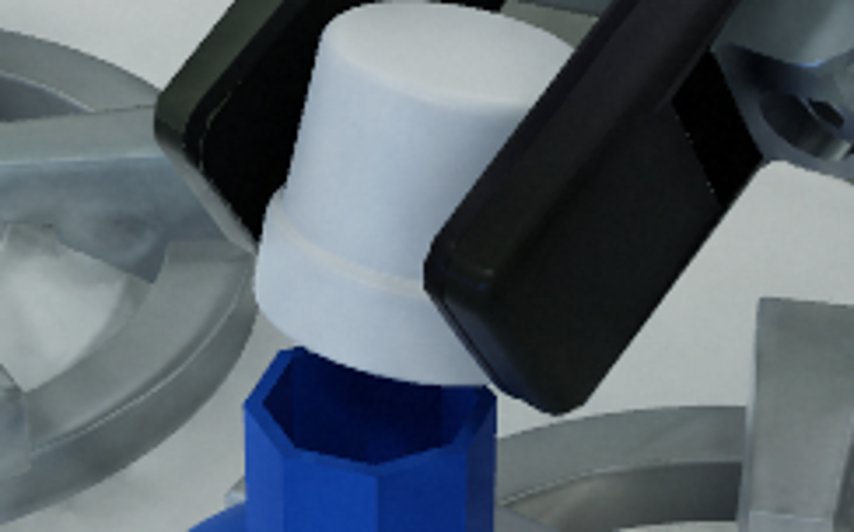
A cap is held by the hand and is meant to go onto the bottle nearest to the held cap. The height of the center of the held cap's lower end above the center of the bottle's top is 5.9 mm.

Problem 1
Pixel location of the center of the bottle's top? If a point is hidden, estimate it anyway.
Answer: (370, 400)
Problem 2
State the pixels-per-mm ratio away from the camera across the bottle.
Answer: 7.3
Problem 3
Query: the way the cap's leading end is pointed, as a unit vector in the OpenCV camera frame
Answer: [-0.18, 0.89, 0.42]
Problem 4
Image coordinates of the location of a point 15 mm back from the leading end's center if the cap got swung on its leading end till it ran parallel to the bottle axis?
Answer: (411, 153)
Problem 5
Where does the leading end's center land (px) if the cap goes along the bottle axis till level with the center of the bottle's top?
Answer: (410, 374)
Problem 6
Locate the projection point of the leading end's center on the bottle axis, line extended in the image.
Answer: (370, 339)
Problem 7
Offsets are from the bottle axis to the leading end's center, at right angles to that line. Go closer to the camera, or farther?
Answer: Closer.
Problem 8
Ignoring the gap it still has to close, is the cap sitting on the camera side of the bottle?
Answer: No
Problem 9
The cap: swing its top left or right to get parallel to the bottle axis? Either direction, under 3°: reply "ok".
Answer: Left
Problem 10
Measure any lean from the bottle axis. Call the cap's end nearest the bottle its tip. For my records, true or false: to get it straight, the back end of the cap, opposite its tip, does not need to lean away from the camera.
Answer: True
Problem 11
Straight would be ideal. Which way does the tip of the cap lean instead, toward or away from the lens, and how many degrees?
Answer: Toward the lens, 9.3°
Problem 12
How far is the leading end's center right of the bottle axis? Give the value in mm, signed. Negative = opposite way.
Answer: 3
